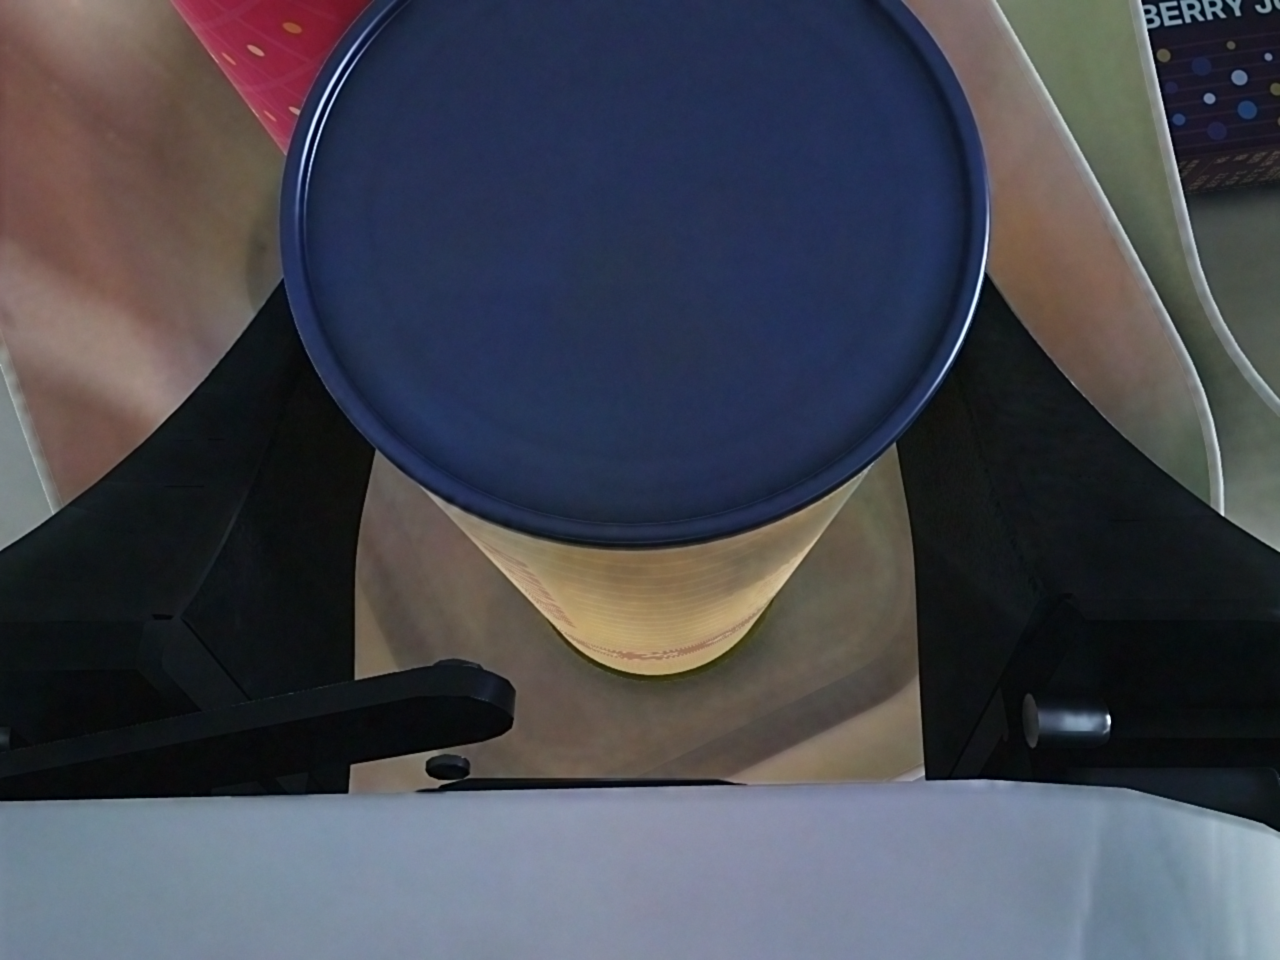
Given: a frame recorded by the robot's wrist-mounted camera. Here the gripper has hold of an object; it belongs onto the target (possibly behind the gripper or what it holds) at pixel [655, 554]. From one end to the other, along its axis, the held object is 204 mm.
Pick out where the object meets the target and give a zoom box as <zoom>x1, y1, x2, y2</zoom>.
<zoom>190, 70, 930, 810</zoom>
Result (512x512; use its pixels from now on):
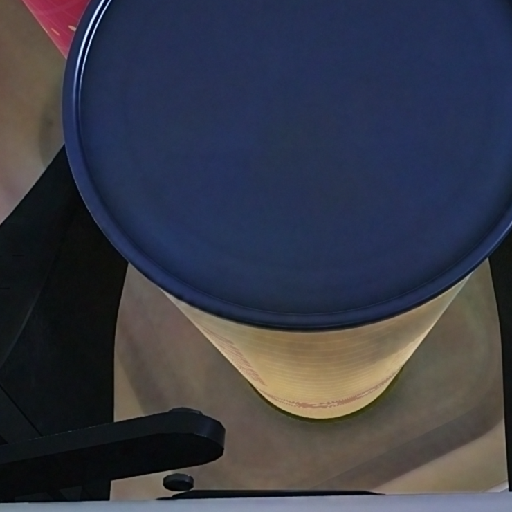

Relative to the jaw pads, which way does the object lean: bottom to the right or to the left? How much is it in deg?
1° left

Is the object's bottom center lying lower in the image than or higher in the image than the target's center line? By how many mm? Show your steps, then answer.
Bottom at (320, 333), target at (322, 335)
Gap along the axis ≈ 8.1 mm
Pushed straight on, it lands at (321, 335)
Its miss has a component of 0.6 px toward the bottom of the picture
Scale that way ≈ 2.46 px/mm
Offset = 0.6 / 2.46 = 0.2 mm
Answer: 0.2 mm lower

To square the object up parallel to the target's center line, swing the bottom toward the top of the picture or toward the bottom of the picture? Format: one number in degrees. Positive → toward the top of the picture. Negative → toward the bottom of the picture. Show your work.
Bottom at (320, 333)
50 mm back along its center line: (319, 308)
If it were straight, that would be at (317, 315)
The difference has a component of 6.9 px toward the top of the picture
At about 2.99 px/mm, that's 6.9 / 2.99 = 2.3 mm
Its rear end leans asin(2.3 / 50) = 3° that way, so its bottom points toward the bottom of the picture
Answer: 3

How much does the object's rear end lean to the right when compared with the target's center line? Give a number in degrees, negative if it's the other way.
1

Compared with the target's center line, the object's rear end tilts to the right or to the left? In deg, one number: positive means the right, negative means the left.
1

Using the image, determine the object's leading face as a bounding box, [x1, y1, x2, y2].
[237, 252, 404, 418]

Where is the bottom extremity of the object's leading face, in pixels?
(320, 418)

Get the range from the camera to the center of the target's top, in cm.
31.2 cm

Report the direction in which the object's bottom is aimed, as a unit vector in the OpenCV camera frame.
[0.02, 0.23, 0.97]

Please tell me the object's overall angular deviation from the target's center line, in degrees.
3

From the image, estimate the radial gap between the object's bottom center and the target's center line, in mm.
0.4
